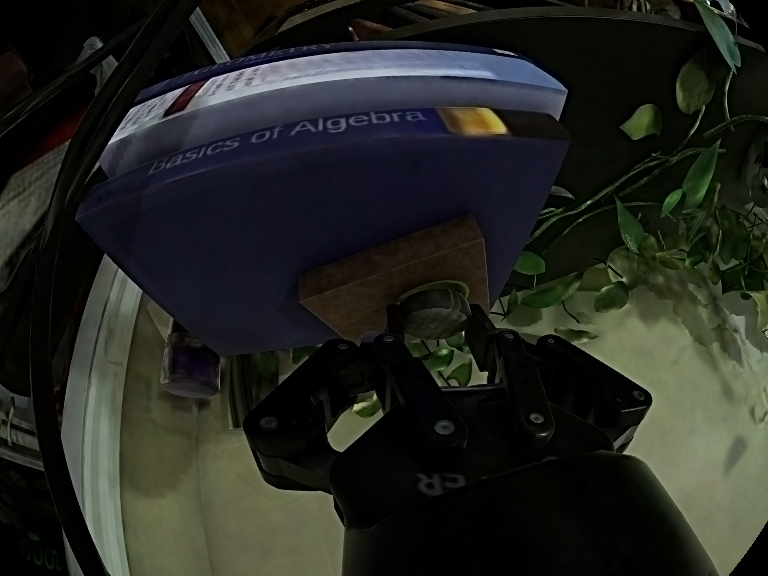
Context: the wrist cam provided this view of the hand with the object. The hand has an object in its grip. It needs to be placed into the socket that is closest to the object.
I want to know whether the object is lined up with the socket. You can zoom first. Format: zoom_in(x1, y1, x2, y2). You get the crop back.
zoom_in(350, 240, 480, 370)
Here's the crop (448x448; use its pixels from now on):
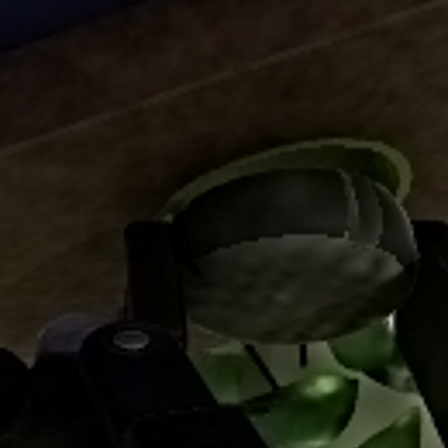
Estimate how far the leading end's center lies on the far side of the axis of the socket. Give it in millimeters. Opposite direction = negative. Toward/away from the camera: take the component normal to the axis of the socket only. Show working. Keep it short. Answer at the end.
Leading end at (283, 221), socket at (281, 212)
Gap along the axis ≈ 4.0 mm
Pushed straight in, it lands at (277, 200)
Its miss has a component of 12.5 px nearer to the camera
Scale that way ≈ 2.87 px/mm
Offset = 12.5 / 2.87 = 4.4 mm
Answer: -4.4
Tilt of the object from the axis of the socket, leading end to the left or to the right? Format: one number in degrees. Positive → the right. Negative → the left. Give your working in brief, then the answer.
Leading end at (283, 221)
10 mm back along its center line: (289, 273)
If it were straight, that would be at (298, 274)
The difference has a component of 8.9 px to the left
At about 6.32 px/mm, that's 8.9 / 6.32 = 1.4 mm
Its tail end leans asin(1.4 / 10) = 8° that way, so its leading end points to the right
Answer: 8
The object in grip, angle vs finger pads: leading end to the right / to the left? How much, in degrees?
0 deg
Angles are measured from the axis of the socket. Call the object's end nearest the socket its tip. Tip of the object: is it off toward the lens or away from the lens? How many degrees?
Away from the lens, 7°
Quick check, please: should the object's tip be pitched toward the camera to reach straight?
Yes
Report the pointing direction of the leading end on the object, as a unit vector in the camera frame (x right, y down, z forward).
[0.00, -0.79, 0.62]
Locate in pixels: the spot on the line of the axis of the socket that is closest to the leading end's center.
(287, 232)
